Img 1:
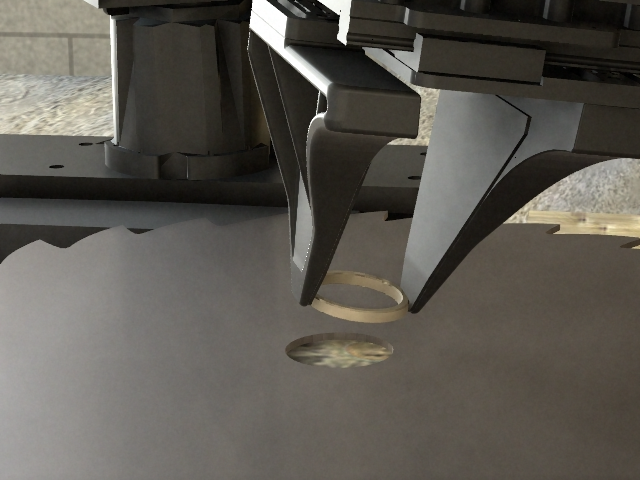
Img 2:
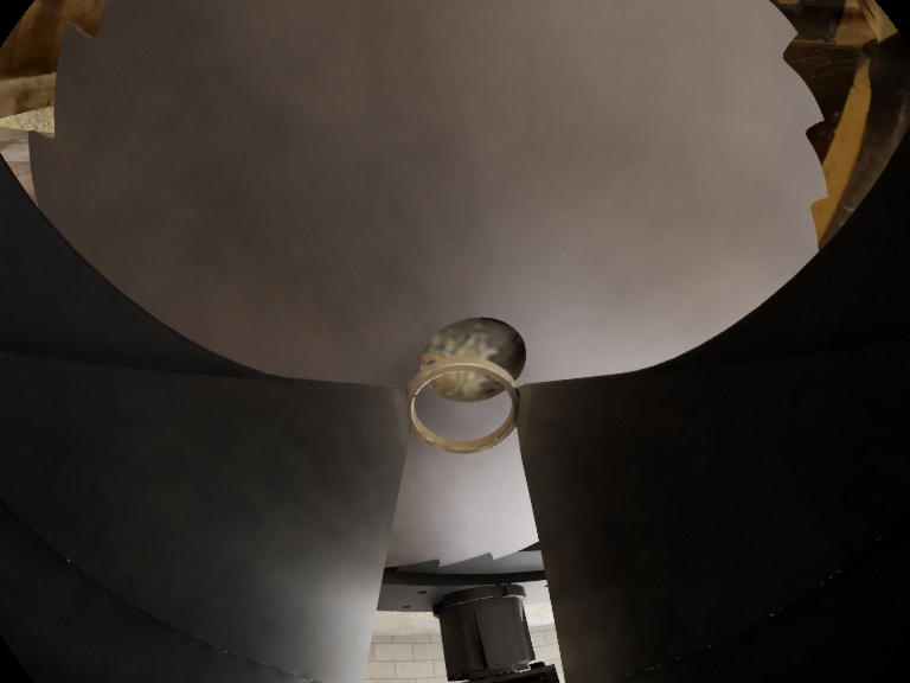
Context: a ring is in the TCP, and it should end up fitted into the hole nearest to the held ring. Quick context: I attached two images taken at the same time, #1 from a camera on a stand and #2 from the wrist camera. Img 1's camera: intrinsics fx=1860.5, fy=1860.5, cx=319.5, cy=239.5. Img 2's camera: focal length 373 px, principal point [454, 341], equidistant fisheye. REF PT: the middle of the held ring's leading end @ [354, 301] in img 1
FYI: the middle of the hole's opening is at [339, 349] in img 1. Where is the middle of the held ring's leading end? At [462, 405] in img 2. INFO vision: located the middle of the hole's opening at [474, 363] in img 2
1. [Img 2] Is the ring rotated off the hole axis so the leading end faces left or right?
right
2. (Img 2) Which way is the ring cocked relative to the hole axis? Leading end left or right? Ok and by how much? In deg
7° right
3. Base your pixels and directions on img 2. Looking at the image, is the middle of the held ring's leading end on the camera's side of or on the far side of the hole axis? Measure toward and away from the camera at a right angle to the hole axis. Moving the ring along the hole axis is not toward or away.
far side
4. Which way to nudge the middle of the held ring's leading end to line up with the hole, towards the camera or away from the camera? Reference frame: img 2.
towards
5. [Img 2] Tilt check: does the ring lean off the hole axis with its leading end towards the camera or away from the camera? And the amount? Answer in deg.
7° away
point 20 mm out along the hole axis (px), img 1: [338, 281]
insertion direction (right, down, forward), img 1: [0.01, 0.96, 0.27]
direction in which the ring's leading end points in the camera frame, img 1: [-0.15, 0.93, 0.33]
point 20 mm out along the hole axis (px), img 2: [488, 414]
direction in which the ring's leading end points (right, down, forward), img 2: [0.01, -0.49, 0.87]
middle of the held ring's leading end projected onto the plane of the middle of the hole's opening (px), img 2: [456, 374]
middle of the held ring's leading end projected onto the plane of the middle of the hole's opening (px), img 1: [355, 344]
